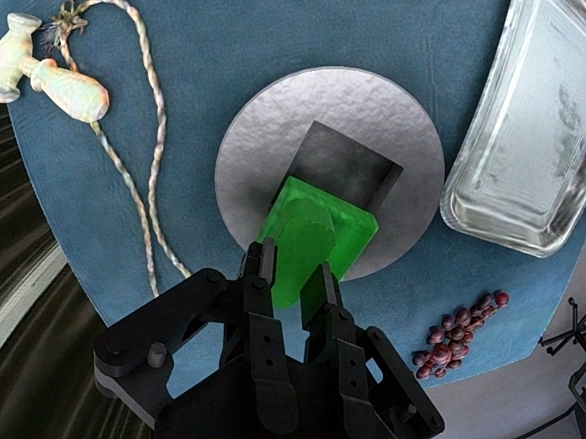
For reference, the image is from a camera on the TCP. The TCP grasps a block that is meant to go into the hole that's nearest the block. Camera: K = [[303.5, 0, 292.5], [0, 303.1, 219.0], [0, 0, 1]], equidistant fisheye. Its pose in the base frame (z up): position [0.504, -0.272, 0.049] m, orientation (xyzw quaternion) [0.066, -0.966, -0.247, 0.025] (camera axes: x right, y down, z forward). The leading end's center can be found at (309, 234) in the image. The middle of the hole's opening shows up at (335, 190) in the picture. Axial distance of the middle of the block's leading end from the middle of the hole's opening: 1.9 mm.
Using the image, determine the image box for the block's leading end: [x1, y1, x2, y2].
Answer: [248, 174, 373, 282]

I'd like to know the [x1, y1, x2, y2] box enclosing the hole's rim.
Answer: [265, 119, 404, 248]

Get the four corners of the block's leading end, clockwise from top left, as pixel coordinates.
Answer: (289, 174), (373, 214), (325, 282), (248, 252)

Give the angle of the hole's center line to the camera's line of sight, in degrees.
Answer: 25

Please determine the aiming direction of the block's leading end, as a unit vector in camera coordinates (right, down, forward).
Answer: [-0.01, -0.48, 0.88]

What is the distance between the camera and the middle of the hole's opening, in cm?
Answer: 19.6 cm

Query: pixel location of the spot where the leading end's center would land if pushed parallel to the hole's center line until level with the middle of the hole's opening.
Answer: (309, 233)

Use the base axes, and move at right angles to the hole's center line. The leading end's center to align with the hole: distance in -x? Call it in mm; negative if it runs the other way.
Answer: 11.1

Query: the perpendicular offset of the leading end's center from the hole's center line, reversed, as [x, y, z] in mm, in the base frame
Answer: [-11.1, -33.8, 0.0]

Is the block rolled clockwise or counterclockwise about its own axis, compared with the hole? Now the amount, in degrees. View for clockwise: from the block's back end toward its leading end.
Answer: 0°

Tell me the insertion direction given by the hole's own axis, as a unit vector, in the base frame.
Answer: [0.00, 0.00, -1.00]

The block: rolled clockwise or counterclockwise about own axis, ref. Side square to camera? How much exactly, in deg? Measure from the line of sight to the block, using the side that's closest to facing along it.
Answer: 34° clockwise

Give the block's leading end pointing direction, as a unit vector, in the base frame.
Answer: [0.00, 0.00, -1.00]

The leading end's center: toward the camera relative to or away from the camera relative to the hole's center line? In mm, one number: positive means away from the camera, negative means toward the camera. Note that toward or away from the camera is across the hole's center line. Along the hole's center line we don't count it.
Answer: 27.4

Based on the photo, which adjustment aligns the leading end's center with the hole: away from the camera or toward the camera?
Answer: Toward

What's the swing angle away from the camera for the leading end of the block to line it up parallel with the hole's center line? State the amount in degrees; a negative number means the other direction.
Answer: 0

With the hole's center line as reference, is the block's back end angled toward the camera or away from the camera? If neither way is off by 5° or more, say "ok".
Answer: ok

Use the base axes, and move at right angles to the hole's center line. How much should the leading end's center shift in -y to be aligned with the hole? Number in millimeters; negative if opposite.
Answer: 33.8
